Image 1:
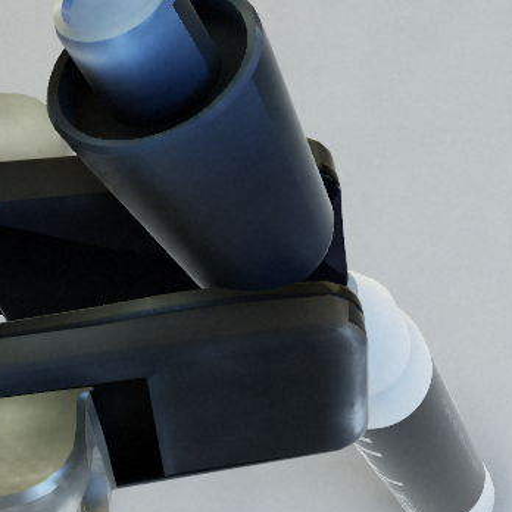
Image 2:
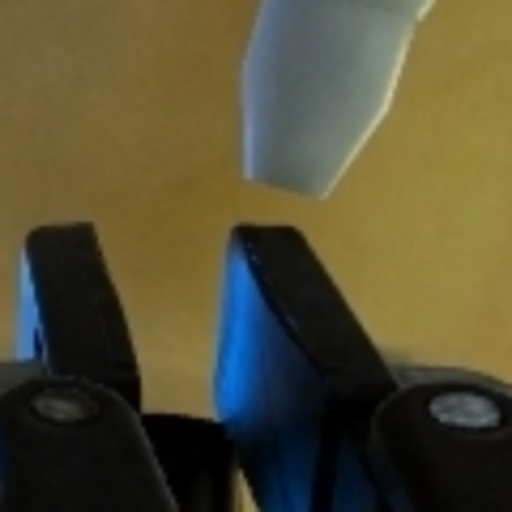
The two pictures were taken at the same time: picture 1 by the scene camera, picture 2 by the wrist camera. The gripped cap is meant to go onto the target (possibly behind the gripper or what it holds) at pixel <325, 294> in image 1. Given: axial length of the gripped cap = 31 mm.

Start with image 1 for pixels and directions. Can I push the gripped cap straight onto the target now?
No. Swing the gripped cap's rear end 6.4 degrees right and 12.6 degrees toward the bottom of the picture, pivoting on its leading end. Shift the gripped cap 5 mm toward the top of the picture. Then push it straight on.
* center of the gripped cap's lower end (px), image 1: [262, 240]
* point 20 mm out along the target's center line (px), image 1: [279, 221]
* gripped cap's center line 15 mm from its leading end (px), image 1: [197, 135]
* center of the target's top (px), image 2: [284, 187]
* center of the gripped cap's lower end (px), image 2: [160, 427]
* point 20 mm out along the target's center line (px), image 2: [225, 378]
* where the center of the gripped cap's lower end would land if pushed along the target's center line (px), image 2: [236, 175]
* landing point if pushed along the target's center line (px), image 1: [326, 335]
